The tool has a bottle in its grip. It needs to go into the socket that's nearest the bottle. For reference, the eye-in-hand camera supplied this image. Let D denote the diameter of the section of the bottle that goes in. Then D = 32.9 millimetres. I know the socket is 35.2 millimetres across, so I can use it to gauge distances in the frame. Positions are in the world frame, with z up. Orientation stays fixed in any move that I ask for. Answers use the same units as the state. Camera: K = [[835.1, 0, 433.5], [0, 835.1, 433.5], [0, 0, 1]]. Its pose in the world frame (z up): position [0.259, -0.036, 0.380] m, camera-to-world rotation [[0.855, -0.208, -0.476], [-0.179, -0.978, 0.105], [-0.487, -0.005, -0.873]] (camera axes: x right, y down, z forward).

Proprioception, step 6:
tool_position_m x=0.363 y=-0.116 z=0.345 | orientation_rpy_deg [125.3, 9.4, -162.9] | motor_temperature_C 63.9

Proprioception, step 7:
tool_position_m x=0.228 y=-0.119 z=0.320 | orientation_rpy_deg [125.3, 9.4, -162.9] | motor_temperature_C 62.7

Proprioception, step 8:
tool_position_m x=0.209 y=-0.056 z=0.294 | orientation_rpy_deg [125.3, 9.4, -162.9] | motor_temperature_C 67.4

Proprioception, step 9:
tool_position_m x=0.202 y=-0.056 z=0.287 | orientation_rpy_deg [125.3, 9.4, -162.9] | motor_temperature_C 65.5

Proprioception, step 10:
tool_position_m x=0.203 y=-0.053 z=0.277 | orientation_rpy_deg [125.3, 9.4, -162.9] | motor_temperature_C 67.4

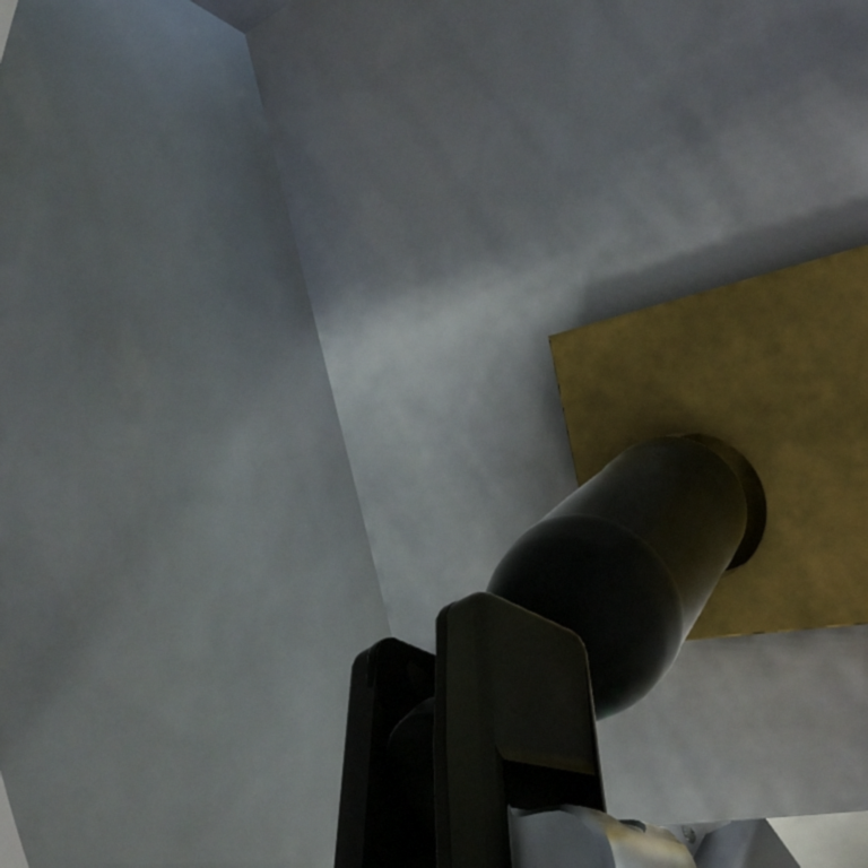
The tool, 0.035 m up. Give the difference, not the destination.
x=0.000 y=0.000 z=0.035

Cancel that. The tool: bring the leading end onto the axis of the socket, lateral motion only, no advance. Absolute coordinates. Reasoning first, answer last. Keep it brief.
Now at x=0.203 y=-0.053 z=0.277
Move by x=0.001 y=-0.002 z=0.000
x: 0.203 + 0.001 = 0.204
y: -0.053 - 0.002 = -0.055
z: 0.277 + 0.000 = 0.277
So: x=0.204 y=-0.055 z=0.277
